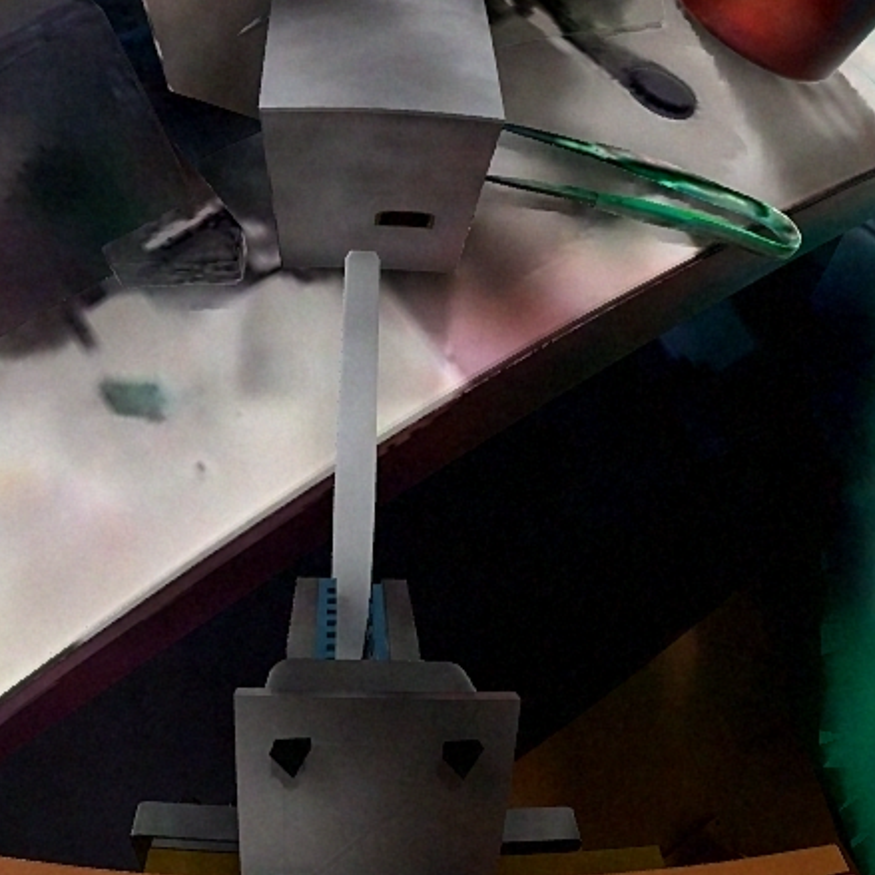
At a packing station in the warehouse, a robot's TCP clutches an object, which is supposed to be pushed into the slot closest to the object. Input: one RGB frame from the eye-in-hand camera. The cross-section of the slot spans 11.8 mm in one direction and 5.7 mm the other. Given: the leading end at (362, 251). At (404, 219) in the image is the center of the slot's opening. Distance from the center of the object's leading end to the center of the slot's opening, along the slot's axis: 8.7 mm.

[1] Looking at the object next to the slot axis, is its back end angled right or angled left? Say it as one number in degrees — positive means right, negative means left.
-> -1

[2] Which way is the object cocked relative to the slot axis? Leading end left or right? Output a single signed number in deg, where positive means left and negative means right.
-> -1

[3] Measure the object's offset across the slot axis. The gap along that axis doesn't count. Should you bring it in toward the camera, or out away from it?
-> In toward the camera

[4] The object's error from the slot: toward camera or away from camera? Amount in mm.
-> Away from camera, 1.8 mm.
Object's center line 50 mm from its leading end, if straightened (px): (360, 448)
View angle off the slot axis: 54°
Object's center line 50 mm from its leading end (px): (358, 457)

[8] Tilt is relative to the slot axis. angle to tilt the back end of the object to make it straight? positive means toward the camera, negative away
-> +16°

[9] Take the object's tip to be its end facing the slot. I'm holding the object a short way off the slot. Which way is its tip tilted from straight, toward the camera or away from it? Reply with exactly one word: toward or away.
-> toward
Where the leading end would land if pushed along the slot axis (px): (362, 223)
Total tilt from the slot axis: 16°
